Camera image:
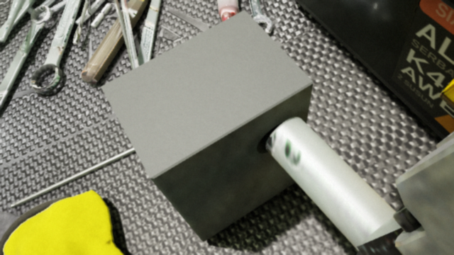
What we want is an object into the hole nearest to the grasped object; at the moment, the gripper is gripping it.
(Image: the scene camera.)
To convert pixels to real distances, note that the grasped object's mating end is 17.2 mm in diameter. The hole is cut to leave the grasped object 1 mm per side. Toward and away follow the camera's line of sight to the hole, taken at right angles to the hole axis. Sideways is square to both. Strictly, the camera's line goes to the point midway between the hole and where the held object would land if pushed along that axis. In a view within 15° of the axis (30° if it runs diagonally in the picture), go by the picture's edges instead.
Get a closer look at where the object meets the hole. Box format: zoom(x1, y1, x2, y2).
zoom(190, 30, 410, 250)
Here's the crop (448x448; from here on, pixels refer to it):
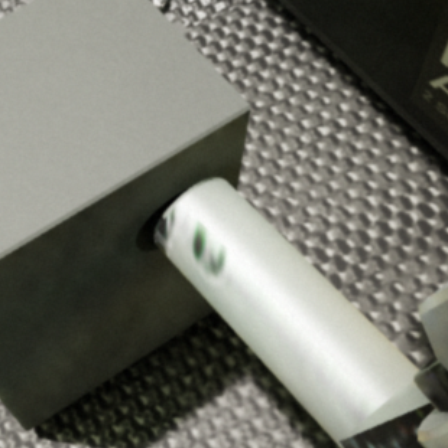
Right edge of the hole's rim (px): (217, 186)
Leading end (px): (187, 209)
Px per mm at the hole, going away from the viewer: 1.9
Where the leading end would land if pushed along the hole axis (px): (182, 203)

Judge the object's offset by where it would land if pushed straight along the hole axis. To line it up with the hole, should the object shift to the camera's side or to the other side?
the other side
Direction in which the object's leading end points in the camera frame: [-0.59, -0.68, 0.43]
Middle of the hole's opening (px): (177, 218)
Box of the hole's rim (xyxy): [135, 182, 218, 251]
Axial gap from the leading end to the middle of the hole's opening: 1.6 mm

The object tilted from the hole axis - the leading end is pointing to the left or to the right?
Left
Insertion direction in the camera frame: [-0.52, -0.72, 0.46]
